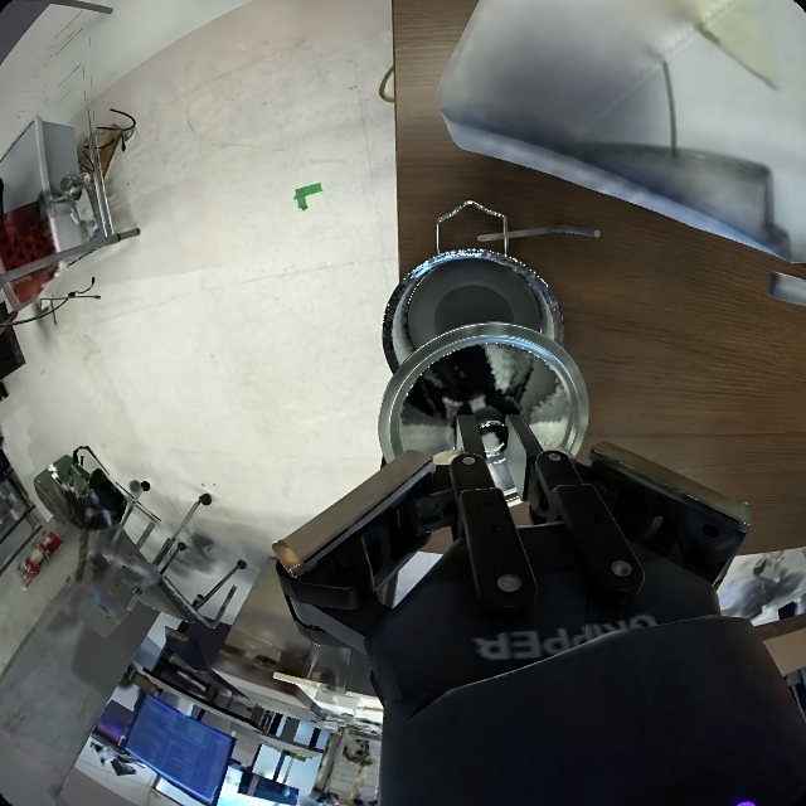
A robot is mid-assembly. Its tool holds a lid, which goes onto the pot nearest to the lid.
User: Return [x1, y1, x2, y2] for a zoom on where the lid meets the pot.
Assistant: [300, 180, 700, 580]
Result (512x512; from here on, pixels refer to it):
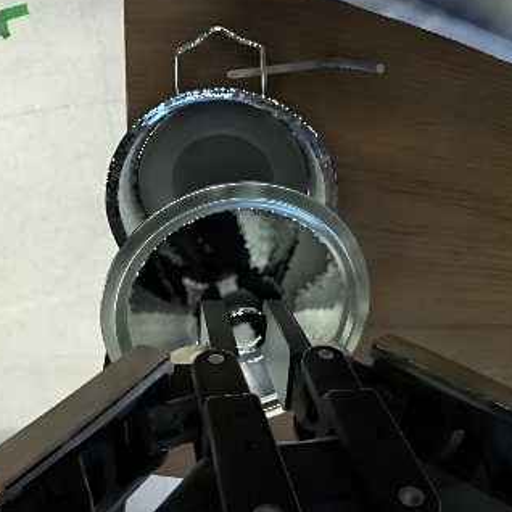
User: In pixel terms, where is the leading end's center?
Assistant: (239, 315)
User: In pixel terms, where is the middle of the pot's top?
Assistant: (221, 207)
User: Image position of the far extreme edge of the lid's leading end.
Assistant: (234, 406)
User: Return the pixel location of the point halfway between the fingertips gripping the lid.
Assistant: (241, 325)
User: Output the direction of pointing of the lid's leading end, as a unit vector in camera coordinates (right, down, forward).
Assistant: [0.02, -0.44, 0.90]
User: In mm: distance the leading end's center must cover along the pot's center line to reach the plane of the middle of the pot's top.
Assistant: 45 mm
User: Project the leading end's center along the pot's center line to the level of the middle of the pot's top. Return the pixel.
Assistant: (238, 257)
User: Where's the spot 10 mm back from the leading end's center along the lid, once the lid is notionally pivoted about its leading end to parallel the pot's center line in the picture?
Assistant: (238, 331)
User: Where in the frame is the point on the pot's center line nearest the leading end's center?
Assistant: (218, 256)
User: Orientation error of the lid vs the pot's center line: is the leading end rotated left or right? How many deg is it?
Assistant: left, 10°
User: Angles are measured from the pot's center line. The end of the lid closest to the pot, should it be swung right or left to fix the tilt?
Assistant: It should be swung right.
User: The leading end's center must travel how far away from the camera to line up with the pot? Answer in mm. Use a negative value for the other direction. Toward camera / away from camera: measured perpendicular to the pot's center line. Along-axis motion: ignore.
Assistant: -23
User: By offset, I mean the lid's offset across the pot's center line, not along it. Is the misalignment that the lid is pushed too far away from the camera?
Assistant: Yes
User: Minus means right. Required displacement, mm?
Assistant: 8 mm
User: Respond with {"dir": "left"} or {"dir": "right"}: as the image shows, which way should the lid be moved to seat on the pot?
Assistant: {"dir": "left"}
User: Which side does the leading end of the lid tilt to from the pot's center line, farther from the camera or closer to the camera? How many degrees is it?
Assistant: farther, 5°
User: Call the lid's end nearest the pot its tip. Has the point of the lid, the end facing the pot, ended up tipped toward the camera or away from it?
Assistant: Away from it
